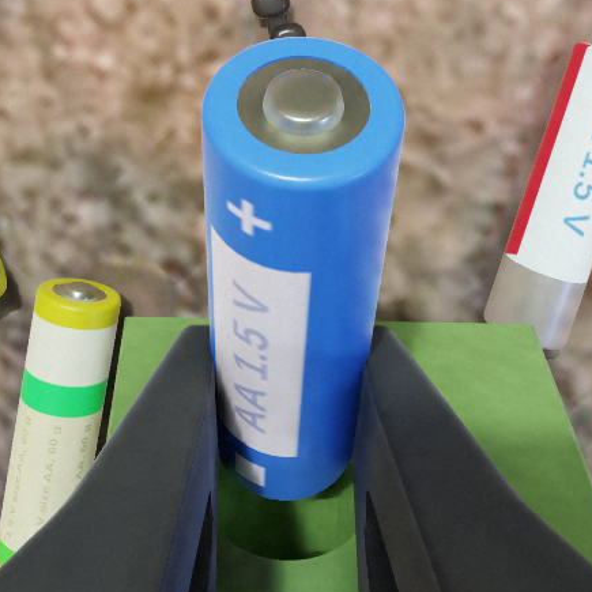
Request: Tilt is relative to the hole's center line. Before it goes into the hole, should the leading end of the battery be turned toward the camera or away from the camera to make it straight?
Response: toward
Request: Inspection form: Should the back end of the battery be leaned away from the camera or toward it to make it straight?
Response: The back end should be leaned 21° away from the camera.
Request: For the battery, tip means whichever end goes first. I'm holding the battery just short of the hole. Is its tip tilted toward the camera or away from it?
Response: Away from the camera.
